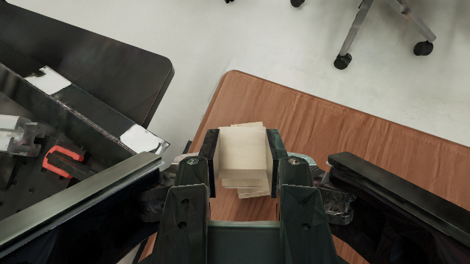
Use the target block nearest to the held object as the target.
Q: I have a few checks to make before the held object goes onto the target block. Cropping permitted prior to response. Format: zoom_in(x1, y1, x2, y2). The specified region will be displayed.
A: zoom_in(190, 120, 290, 220)
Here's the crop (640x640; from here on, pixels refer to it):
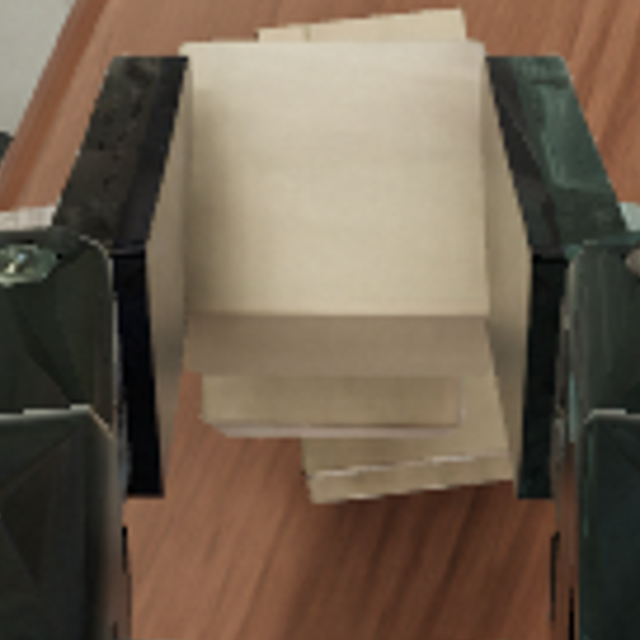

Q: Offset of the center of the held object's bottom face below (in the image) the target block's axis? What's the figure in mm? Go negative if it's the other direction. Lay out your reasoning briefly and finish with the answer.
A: Leading end at (333, 240), target block at (333, 286)
Gap along the axis ≈ 21.3 mm
Pushed straight on, it lands at (332, 272)
Its miss has a component of 14.8 px up in the image
Scale that way ≈ 8.85 px/mm
Offset = 14.8 / 8.85 = 1.7 mm
Answer: -1.7

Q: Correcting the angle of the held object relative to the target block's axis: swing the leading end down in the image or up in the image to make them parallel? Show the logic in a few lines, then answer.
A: Leading end at (333, 240)
10 mm back along its center line: (333, 190)
If it were straight, that would be at (334, 222)
The difference has a component of 33.2 px up in the image
At about 10.54 px/mm, that's 33.2 / 10.54 = 3.1 mm
Its top leans asin(3.1 / 10) = 18° that way, so its leading end points down in the image
Answer: Up

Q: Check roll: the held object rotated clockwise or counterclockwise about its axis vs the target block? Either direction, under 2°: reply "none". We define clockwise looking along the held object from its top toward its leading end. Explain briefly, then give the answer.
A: Across its leading end, its midline runs from (183, 241) to (484, 239)
Matched to the target block, that would run from (183, 239) to (484, 241)
So it's rolled about 1° counterclockwise
Answer: none

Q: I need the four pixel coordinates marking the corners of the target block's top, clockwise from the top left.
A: (206, 152), (462, 154), (467, 428), (198, 425)

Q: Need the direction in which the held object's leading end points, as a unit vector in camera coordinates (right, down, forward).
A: [0.02, 0.56, 0.83]

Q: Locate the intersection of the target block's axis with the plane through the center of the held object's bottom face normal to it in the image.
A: (335, 257)
